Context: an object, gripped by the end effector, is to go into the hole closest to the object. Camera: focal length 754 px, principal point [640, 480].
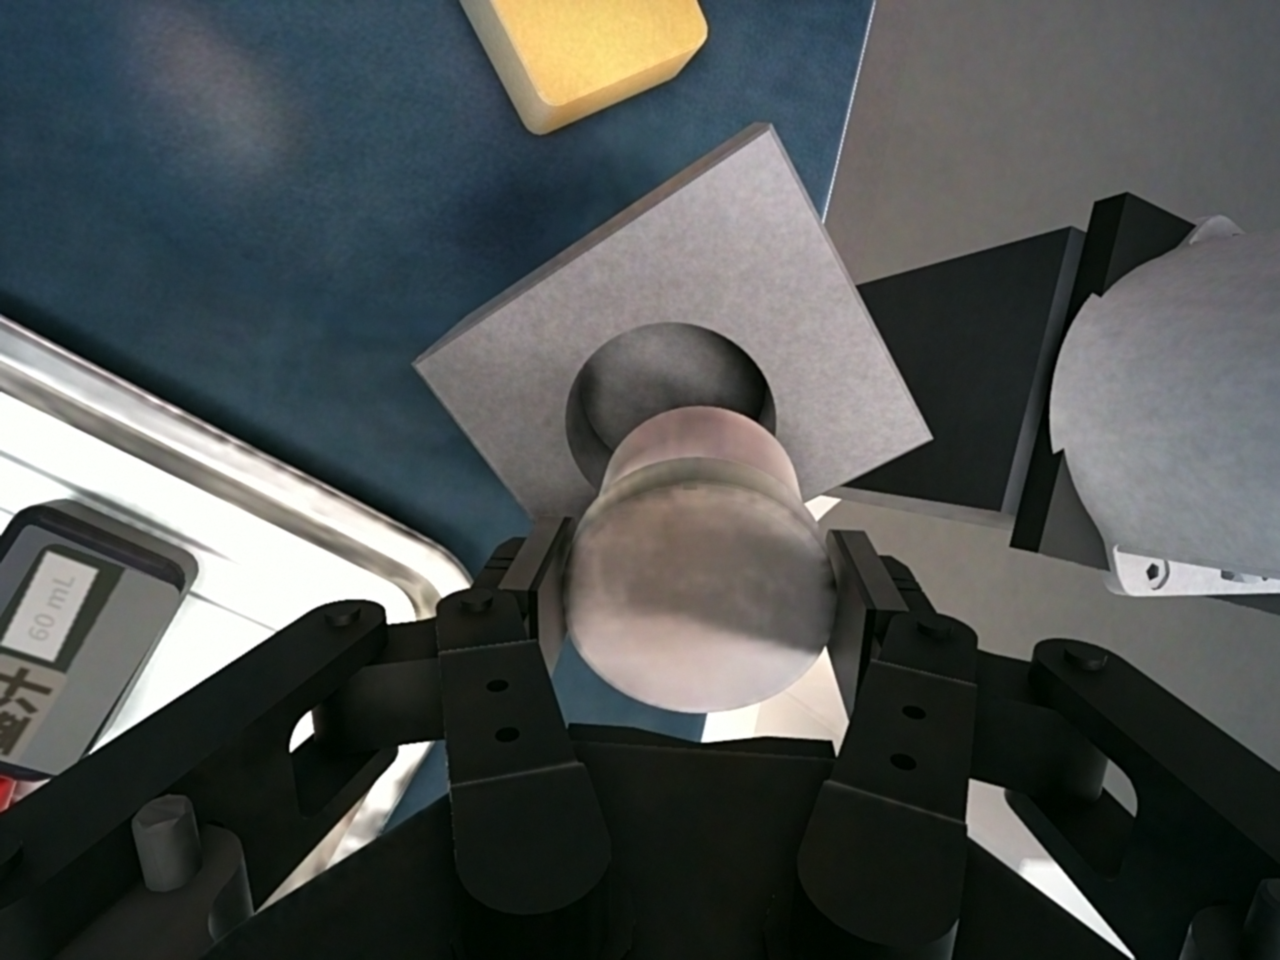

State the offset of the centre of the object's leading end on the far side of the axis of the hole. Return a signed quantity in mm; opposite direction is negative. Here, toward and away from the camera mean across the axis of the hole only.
13.9
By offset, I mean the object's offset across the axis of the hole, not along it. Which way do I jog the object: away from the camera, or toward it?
toward
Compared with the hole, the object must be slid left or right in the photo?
Left
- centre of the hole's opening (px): [669, 426]
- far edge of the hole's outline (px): [668, 519]
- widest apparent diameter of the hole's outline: 211 px
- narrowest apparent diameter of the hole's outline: 196 px
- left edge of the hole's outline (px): [565, 424]
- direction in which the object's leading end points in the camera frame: [0.08, -0.43, 0.90]
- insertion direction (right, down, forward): [0.07, -0.43, 0.90]
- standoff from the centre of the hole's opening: 9.1 mm
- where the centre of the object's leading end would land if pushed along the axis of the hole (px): [699, 477]
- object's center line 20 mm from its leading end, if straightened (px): [700, 533]
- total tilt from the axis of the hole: 1°
